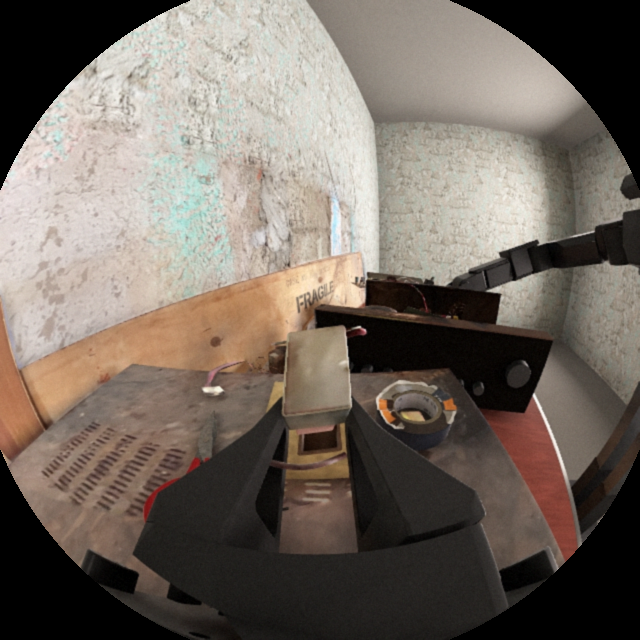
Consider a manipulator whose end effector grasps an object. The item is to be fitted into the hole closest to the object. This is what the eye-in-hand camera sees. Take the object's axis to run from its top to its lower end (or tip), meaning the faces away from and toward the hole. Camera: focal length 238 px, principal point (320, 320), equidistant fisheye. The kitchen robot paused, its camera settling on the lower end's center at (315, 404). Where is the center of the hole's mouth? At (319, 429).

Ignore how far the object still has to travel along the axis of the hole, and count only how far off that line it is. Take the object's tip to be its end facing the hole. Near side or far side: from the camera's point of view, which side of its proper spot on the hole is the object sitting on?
Near side

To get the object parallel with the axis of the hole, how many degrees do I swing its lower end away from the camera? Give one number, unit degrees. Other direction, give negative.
-34

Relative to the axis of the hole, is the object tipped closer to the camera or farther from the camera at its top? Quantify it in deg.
Closer, 34 deg
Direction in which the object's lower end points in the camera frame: [0.00, 0.62, 0.79]
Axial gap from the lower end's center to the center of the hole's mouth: 24.6 mm
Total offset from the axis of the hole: 4.0 mm
